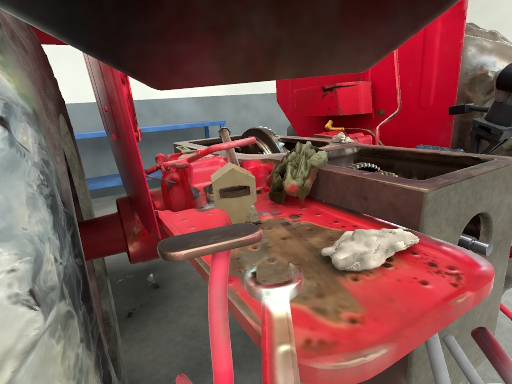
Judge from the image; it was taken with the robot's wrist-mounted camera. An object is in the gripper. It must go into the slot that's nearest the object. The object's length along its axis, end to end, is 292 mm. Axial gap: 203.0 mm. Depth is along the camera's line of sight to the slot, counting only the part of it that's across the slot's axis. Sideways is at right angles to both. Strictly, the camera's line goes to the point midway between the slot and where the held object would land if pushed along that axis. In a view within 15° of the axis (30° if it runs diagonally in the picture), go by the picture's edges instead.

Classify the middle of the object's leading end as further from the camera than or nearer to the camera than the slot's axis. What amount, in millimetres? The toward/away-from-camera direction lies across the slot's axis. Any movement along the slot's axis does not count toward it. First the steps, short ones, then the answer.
Leading end at [272, 266], slot at [234, 192]
Gap along the axis ≈ 203.0 mm
Pushed straight in, it lands at [236, 188]
Its miss has a component of 2.4 px nearer to the camera
Scale that way ≈ 0.74 px/mm
Offset = 2.4 / 0.74 = 3.2 mm
Answer: Nearer, 3.2 mm

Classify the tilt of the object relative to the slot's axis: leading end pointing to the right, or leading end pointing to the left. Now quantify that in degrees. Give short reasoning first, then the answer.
Leading end at [272, 266]
50 mm back along its center line: [276, 323]
If it were straight, that would be at [296, 318]
The difference has a component of 20.3 px to the left
At about 2.09 px/mm, that's 20.3 / 2.09 = 9.7 mm
Its tail end leans asin(9.7 / 50) = 11° that way, so its leading end points to the right
Answer: Right, 11°
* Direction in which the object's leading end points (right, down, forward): [0.02, -0.30, 0.95]
